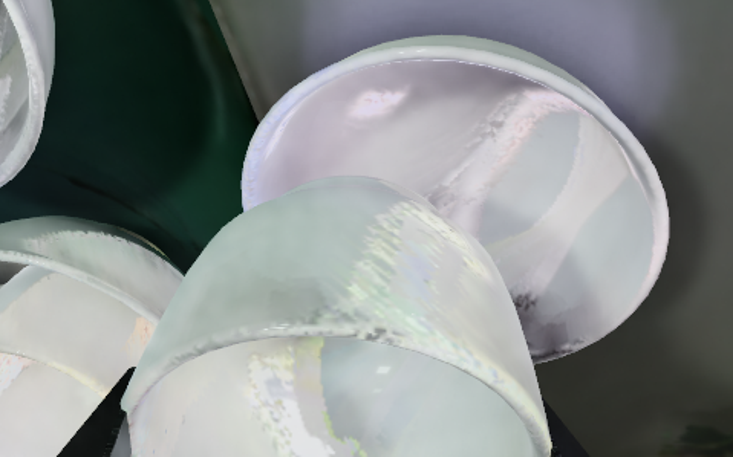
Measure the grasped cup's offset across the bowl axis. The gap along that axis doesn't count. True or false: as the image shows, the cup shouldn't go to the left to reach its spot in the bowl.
True

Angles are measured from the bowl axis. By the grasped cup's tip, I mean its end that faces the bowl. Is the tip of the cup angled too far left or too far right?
Too far left

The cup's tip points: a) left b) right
a

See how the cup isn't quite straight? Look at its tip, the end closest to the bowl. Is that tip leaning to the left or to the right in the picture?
Left

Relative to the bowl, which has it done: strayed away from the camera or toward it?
away

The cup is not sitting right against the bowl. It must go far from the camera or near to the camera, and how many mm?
Near to the camera, by 5.7 mm.
